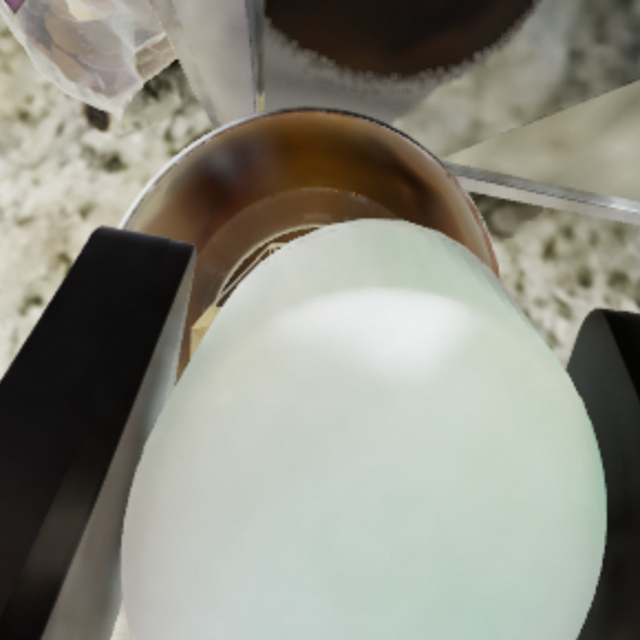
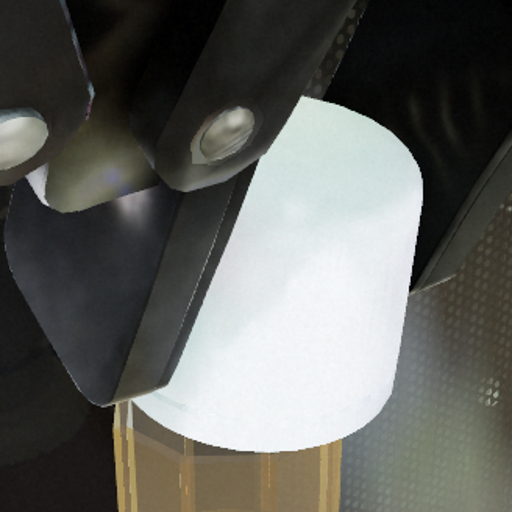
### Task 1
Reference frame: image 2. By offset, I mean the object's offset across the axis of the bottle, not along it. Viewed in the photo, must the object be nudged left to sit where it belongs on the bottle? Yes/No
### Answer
Yes

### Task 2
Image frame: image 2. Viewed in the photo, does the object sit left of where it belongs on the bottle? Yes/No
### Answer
No

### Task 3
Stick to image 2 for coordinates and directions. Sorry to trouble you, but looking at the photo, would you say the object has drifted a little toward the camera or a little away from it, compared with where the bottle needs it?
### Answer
away

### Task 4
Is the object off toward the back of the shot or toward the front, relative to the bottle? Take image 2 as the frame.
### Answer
Toward the back

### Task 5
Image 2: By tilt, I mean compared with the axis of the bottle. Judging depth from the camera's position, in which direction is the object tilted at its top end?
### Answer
Toward the camera's position

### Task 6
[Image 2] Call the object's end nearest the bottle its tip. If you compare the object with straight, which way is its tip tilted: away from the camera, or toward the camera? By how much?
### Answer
Away from the camera, 7 degrees

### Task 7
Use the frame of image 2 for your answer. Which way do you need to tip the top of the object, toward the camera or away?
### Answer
away

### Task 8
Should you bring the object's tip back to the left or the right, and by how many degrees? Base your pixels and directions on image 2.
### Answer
The right, 4°

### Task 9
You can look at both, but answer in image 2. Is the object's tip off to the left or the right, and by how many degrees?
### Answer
The left, 4°

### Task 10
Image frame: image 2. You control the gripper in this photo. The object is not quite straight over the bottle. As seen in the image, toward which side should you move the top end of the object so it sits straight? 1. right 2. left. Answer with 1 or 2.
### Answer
2
